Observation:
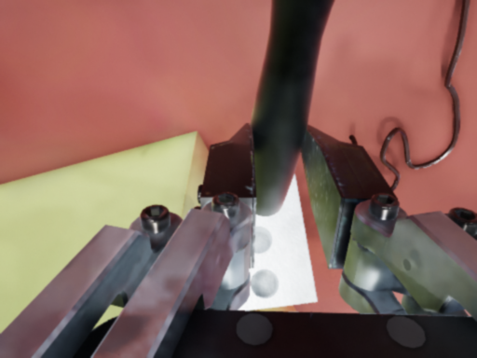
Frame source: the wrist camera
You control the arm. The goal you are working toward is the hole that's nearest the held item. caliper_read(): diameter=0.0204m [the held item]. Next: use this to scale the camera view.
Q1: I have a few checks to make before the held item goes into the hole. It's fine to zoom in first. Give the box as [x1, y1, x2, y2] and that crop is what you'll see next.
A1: [170, 70, 350, 250]
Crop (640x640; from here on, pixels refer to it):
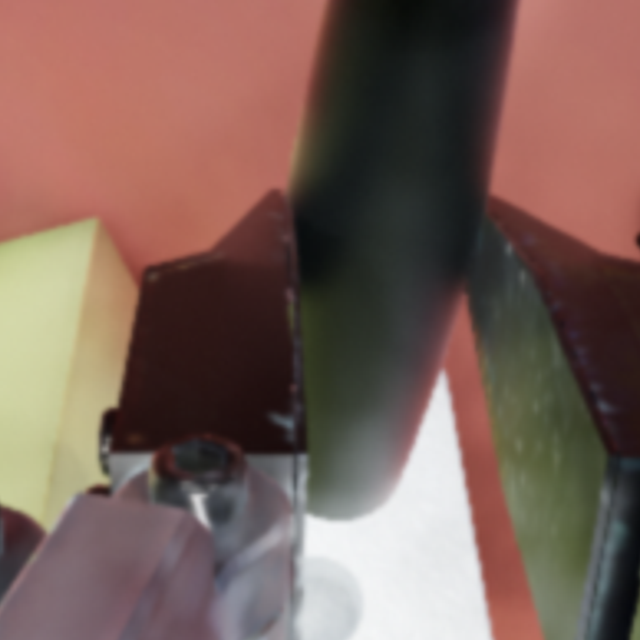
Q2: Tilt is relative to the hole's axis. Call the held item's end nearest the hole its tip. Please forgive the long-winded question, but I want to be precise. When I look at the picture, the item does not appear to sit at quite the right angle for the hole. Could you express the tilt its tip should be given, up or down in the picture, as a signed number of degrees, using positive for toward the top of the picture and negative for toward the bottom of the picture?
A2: +8°
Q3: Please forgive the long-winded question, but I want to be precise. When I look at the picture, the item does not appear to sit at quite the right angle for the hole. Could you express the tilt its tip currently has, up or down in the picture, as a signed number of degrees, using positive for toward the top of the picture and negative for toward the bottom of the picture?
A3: -8°
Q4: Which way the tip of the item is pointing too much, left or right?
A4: It points too much to the left.
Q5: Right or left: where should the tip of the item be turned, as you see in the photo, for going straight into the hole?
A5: right
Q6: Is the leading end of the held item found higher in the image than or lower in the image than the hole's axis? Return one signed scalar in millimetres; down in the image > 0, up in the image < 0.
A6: -7.9
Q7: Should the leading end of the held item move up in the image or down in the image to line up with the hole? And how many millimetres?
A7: Down, 7.9 mm
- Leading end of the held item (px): x=336, y=459
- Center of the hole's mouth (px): x=315, y=603
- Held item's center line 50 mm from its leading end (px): x=366, y=292
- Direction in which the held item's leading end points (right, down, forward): [0.00, 0.41, 0.91]
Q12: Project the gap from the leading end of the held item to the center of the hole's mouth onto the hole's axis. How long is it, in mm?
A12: Can't tell exactly when looking along the axis: roughly 100 to 130 mm. A look from the side would settle it.
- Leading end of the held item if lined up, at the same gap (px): x=323, y=513
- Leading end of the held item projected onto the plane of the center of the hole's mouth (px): x=323, y=568
